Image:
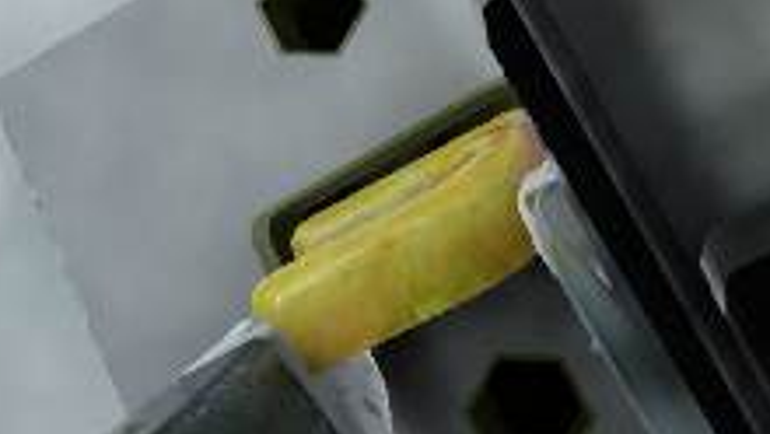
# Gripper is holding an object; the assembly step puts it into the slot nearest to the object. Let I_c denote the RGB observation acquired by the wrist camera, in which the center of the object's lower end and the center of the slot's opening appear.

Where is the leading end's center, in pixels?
(429, 196)
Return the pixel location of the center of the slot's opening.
(414, 199)
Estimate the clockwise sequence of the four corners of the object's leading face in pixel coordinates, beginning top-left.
(298, 220), (523, 100), (563, 171), (336, 290)
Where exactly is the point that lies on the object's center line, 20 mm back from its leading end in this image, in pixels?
(400, 268)
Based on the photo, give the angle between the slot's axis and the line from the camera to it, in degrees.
10 degrees
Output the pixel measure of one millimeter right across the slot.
10.9
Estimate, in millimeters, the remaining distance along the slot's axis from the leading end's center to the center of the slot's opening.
Can't tell exactly when looking along the axis: about 0 to 5 mm. A look from the side would settle it.
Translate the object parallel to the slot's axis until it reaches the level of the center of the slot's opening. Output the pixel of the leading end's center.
(431, 195)
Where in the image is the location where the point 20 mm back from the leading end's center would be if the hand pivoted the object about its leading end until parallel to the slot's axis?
(387, 206)
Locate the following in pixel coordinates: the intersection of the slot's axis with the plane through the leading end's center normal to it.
(411, 199)
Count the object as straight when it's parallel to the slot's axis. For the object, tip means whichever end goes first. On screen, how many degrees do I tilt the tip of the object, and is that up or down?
13°, down
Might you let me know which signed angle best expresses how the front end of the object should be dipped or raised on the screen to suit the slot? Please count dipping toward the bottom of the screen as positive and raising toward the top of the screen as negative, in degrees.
+13°
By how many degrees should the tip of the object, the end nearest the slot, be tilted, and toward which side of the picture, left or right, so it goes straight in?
2° to the right
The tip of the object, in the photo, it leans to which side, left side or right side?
left
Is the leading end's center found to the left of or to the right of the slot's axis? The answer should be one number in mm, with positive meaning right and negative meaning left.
1.6
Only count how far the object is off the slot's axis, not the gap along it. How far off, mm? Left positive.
-1.6 mm
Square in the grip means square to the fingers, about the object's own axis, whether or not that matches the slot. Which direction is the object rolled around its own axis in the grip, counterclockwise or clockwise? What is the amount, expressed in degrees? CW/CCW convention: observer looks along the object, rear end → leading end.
0 degrees
